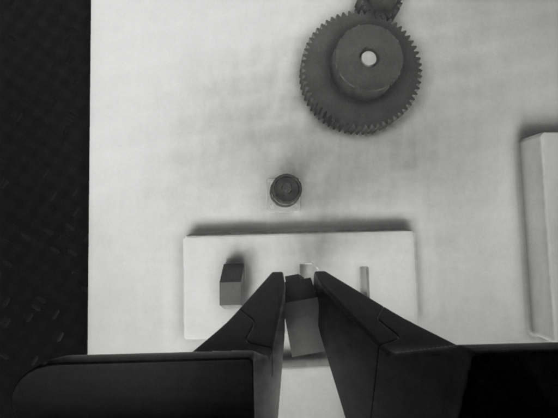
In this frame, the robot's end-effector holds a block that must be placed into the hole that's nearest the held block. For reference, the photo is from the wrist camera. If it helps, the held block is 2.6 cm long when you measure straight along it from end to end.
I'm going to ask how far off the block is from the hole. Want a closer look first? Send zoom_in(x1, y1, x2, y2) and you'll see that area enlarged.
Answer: zoom_in(250, 240, 360, 350)
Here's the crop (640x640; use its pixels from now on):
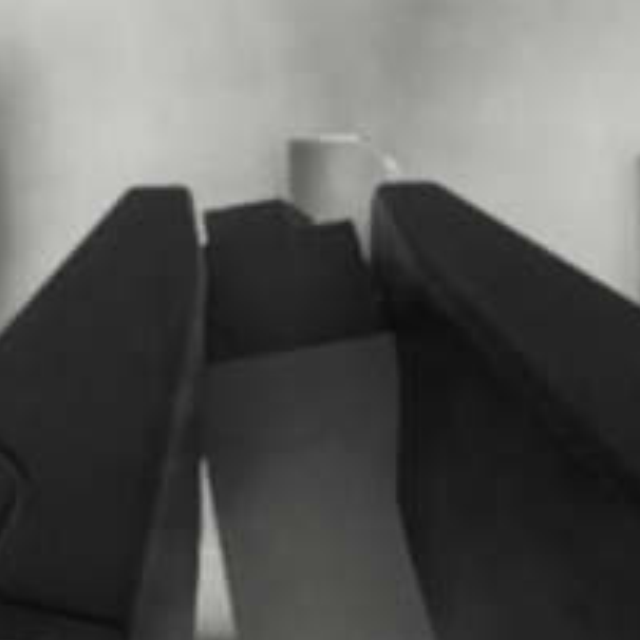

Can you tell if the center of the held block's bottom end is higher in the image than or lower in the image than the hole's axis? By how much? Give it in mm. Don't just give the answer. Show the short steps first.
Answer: Leading end at [272, 304], hole at [346, 246]
Gap along the axis ≈ 16.9 mm
Pushed straight in, it lands at [252, 256]
Its miss has a component of 9.4 px toward the bottom of the picture
Scale that way ≈ 11.88 px/mm
Offset = 9.4 / 11.88 = 0.8 mm
=> 0.8 mm lower

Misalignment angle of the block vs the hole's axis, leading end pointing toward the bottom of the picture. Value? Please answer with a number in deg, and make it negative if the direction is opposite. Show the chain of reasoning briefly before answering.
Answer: Leading end at [272, 304]
20 mm back along its center line: [304, 454]
If it were straight, that would be at [304, 380]
The difference has a component of 76.4 px toward the bottom of the picture
At about 16.14 px/mm, that's 76.4 / 16.14 = 4.7 mm
Its rear end leans asin(4.7 / 20) = 14° that way, so its leading end points toward the top of the picture
=> -14

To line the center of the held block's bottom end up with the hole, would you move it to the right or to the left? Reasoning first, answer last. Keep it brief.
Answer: Leading end at [272, 304], hole at [346, 246]
Gap along the axis ≈ 16.9 mm
Pushed straight in, it lands at [252, 256]
Its miss has a component of 94.2 px to the left
Scale that way ≈ 11.69 px/mm
Offset = 94.2 / 11.69 = 8.1 mm
=> Right

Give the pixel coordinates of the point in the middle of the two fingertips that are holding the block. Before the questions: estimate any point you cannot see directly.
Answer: [257, 262]

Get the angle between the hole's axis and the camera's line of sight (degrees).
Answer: 14

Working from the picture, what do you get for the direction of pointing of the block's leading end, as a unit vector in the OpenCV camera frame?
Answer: [-0.04, -0.19, 0.98]

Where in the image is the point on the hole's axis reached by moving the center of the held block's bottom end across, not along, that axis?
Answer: [379, 292]
